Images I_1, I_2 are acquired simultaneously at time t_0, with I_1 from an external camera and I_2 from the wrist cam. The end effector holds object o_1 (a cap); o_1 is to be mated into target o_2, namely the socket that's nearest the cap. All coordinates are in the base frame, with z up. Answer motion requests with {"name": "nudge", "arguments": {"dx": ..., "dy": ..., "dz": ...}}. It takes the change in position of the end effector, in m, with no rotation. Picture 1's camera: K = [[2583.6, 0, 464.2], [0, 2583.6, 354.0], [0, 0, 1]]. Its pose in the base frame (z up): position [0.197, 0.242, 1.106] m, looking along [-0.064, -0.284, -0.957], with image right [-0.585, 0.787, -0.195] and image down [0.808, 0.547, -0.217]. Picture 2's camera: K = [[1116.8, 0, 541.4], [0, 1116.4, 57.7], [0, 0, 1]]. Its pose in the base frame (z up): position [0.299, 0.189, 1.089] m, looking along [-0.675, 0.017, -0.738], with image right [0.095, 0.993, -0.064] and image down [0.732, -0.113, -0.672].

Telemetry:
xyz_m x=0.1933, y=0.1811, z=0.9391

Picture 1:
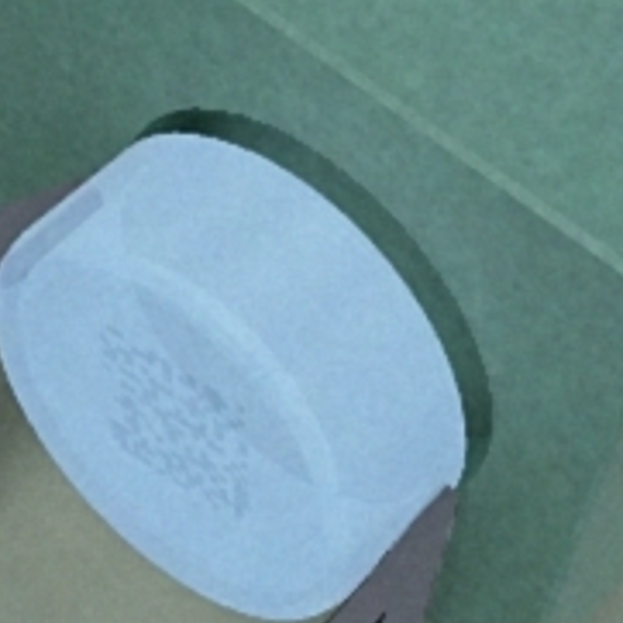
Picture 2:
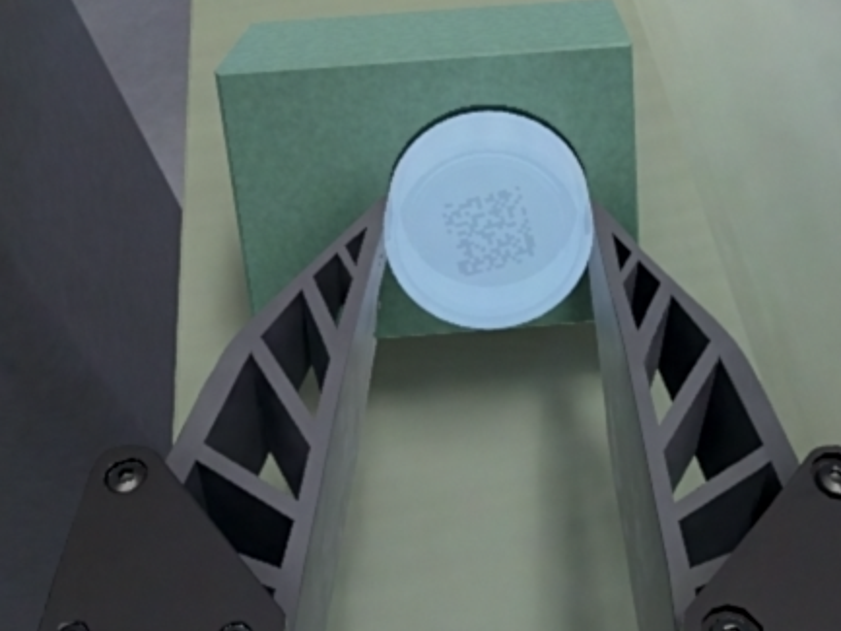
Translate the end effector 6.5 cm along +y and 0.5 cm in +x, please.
{"name": "nudge", "arguments": {"dx": 0.0050, "dy": 0.0650, "dz": 0.0000}}

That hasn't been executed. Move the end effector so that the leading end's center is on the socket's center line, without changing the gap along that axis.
{"name": "nudge", "arguments": {"dx": -0.0001, "dy": -0.0001, "dz": 0.0001}}
